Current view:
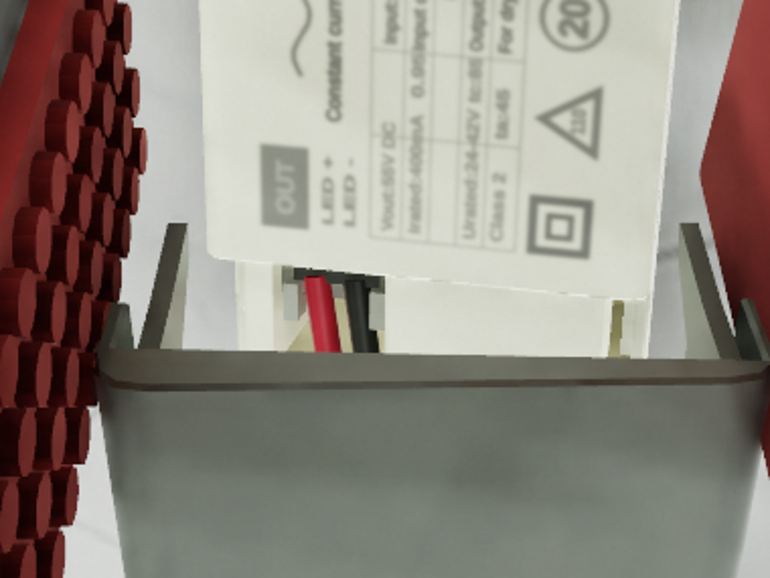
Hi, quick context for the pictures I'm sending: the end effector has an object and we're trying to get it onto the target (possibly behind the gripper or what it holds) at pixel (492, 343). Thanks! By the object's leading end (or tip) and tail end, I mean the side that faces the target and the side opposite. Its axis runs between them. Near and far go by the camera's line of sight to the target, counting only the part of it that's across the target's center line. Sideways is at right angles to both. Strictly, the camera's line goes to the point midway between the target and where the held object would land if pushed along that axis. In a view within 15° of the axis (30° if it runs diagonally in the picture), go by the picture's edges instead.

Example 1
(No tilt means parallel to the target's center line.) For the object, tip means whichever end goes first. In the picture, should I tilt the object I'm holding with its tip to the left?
No

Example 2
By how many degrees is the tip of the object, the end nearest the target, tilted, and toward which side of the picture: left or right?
16° to the left

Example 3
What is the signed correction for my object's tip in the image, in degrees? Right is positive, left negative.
16°

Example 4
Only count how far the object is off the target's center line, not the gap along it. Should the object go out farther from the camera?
Yes

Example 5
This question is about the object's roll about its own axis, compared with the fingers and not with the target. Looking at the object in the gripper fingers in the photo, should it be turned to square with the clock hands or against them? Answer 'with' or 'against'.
with

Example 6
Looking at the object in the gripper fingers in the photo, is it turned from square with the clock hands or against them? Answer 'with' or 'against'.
against

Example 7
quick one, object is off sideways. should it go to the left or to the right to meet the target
to the right

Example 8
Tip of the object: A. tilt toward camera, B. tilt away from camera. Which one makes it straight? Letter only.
B

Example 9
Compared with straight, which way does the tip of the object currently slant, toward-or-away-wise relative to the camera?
Toward the camera

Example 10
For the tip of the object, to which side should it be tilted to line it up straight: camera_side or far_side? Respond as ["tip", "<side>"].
["tip", "far_side"]
